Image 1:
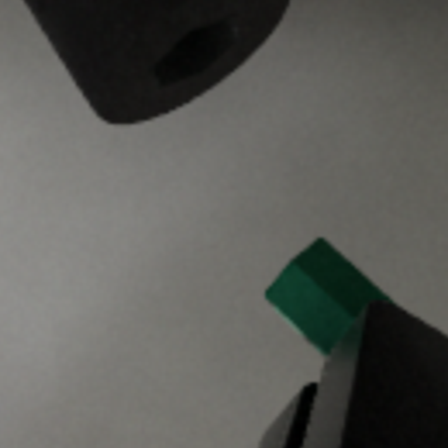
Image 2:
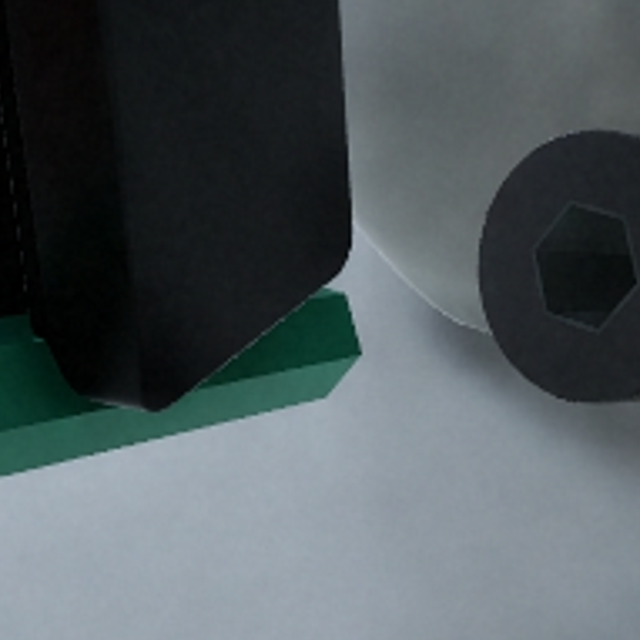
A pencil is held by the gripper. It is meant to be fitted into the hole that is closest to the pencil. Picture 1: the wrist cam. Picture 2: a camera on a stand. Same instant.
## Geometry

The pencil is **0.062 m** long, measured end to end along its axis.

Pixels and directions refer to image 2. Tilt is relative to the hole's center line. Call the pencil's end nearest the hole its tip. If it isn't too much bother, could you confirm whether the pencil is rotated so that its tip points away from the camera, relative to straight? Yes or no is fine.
Yes

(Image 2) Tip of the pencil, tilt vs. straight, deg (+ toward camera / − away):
-10°

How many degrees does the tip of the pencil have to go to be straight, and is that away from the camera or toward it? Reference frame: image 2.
10°, toward the camera

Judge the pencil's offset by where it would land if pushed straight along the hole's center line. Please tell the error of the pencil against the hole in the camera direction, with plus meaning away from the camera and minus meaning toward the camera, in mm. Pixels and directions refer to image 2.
+9 mm

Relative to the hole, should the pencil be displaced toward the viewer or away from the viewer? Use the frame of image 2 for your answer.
Toward the viewer

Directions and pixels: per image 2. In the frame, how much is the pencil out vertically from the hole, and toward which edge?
5 mm, toward the bottom edge

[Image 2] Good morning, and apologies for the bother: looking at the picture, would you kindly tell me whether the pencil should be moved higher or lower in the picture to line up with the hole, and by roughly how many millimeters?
Higher, by 5 mm

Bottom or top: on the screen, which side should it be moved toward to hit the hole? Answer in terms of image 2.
top

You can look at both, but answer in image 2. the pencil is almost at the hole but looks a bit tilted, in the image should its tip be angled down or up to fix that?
its tip should be angled down.

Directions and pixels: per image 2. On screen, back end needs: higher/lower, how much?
Higher, 5°
